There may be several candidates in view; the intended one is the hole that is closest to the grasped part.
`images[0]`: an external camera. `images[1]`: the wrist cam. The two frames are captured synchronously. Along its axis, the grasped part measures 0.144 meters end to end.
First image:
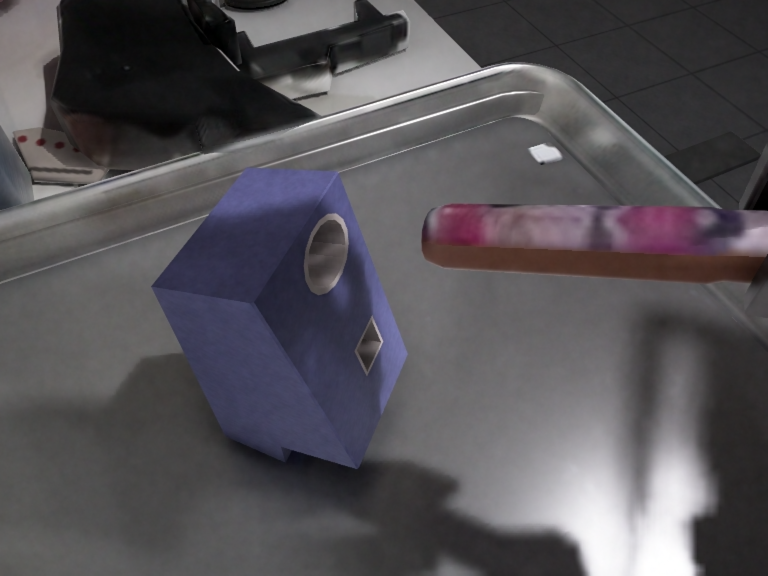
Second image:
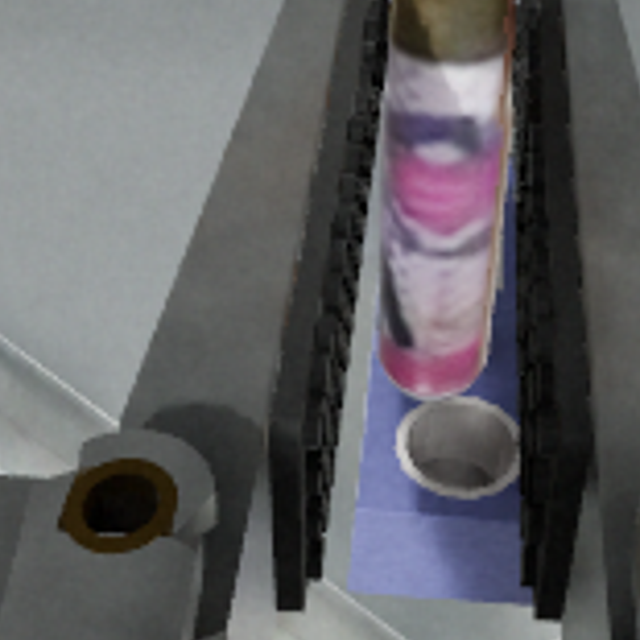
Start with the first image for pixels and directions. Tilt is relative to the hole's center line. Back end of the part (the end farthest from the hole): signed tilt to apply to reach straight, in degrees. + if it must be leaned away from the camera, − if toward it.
-1.7°
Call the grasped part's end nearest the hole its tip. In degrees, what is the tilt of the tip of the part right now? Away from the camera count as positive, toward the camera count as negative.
-1.7°
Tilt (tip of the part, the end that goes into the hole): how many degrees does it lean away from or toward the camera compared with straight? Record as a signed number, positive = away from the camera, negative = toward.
-1.7°
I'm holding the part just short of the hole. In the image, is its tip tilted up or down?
Down
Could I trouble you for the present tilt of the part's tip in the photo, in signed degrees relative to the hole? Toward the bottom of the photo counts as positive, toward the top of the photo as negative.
+3.0°
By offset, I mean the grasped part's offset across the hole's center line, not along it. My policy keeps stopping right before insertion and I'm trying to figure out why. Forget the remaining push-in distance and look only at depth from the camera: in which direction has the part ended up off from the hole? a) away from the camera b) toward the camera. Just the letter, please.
a
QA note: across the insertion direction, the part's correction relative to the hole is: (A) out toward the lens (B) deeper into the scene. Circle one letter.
A
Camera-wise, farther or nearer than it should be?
Farther
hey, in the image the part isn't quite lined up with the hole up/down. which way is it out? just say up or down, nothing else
up
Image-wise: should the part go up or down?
Down
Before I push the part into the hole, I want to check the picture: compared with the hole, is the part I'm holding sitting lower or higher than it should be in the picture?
higher
